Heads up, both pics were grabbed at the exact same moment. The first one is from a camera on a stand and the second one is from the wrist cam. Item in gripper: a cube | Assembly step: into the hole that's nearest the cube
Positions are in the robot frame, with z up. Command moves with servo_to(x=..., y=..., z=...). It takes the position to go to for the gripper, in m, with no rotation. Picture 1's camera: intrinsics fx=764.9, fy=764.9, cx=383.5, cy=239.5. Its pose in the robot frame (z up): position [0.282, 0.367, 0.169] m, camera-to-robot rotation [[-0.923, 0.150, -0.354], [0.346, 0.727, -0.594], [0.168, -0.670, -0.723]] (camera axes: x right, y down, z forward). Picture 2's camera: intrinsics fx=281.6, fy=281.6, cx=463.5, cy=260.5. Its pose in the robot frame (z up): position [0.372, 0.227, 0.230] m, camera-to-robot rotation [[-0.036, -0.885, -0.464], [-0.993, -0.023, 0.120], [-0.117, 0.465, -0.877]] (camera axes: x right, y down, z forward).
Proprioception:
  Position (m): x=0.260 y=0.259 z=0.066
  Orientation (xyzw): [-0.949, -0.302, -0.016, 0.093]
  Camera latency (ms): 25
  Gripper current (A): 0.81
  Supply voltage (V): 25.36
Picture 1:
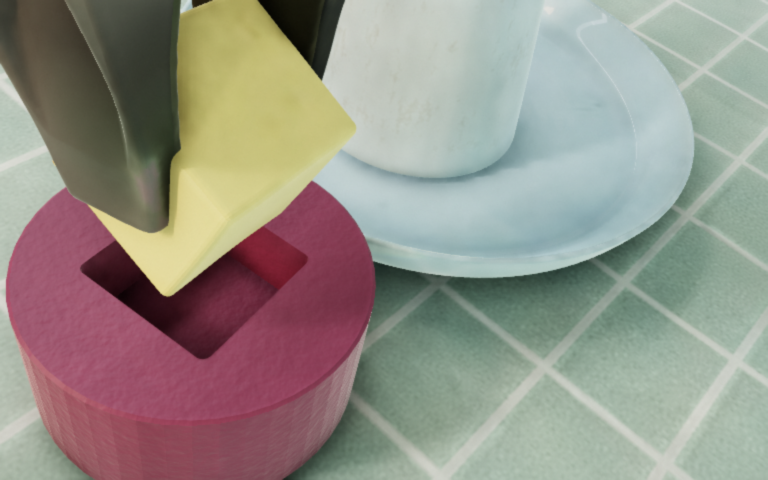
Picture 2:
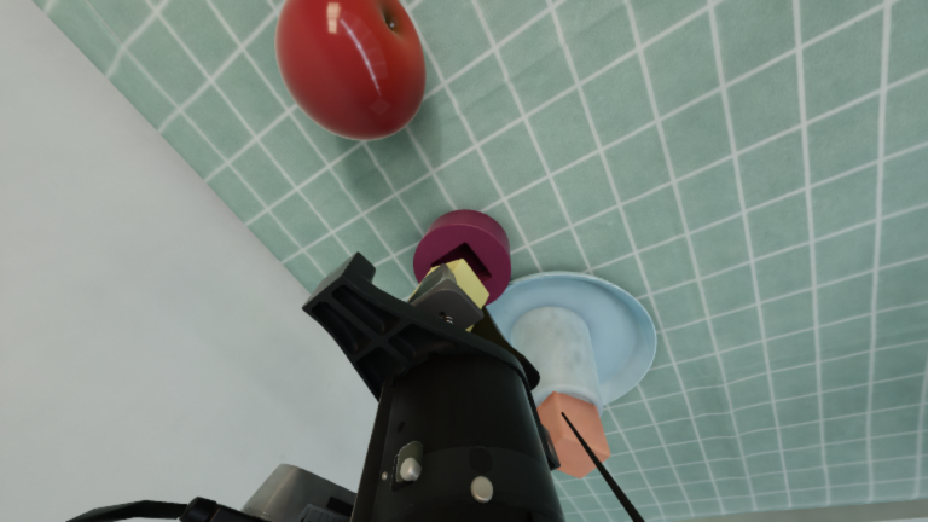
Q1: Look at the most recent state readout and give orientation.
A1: [-0.949, -0.302, -0.016, 0.093]
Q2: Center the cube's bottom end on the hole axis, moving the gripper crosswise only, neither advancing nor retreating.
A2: servo_to(x=0.256, y=0.261, z=0.066)
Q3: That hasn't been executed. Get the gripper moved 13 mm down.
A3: servo_to(x=0.260, y=0.259, z=0.053)
